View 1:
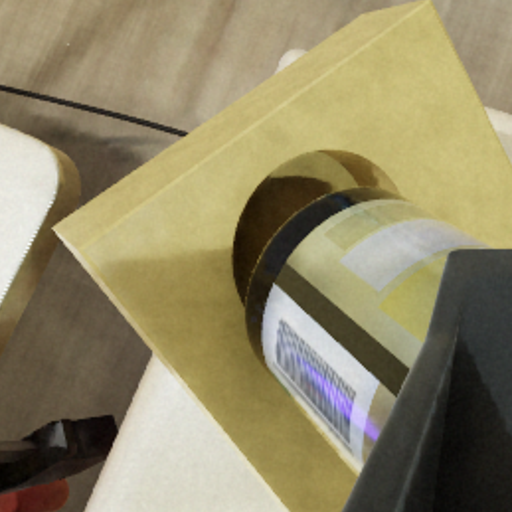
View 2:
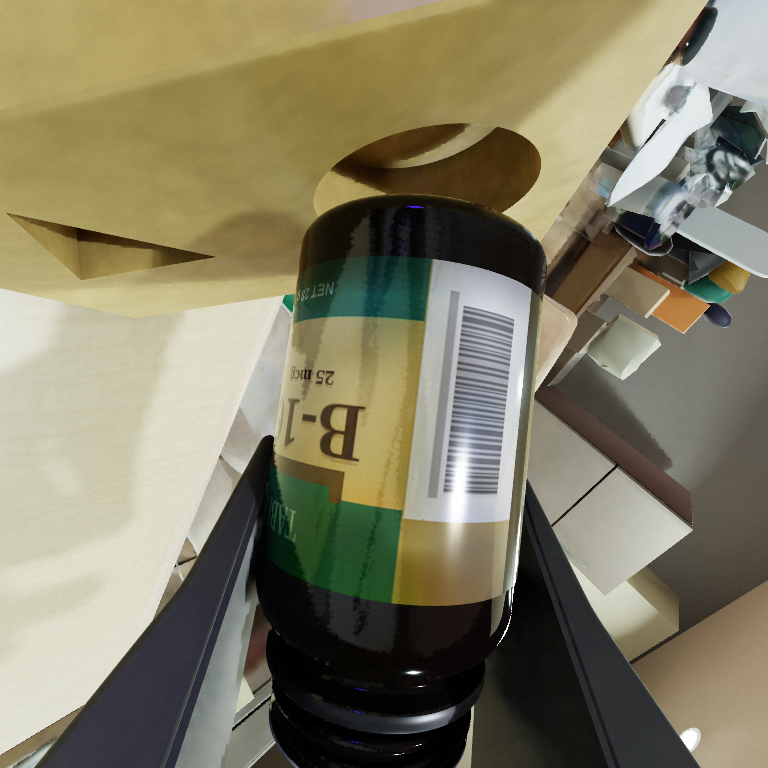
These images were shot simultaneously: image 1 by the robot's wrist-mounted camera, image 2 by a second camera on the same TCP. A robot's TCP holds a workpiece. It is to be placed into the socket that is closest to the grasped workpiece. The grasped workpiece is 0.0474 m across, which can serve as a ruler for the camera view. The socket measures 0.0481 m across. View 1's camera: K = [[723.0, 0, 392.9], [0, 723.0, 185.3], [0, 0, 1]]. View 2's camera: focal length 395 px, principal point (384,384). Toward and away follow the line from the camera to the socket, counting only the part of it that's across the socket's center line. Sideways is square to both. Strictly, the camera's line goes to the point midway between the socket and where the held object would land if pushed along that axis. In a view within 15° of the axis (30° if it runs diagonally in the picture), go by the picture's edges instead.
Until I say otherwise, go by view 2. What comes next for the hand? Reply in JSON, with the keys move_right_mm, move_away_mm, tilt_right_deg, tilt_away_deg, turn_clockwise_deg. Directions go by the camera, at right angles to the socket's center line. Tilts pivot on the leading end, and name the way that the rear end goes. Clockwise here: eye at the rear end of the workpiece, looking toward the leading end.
{"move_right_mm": 1.6, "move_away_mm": 6.7, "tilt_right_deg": 13, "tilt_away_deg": 5, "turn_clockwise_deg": 0}
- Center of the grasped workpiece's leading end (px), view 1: (339,284)
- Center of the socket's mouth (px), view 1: (328,249)
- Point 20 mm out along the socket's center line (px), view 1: (371,263)
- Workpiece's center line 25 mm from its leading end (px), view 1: (404,337)
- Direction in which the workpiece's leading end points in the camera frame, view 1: [-0.57, -0.31, 0.76]
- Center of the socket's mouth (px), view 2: (424,198)
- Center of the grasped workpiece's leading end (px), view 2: (422,251)
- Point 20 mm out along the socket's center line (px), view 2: (434,288)
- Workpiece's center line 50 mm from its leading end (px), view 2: (392,501)
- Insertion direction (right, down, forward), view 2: [-0.11, -0.99, 0.02]
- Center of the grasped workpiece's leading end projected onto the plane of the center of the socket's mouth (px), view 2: (414,184)
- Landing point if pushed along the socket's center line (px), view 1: (310,272)
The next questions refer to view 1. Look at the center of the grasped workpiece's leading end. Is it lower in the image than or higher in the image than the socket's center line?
Lower
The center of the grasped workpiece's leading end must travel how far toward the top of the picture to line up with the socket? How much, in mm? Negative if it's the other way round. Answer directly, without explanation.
7
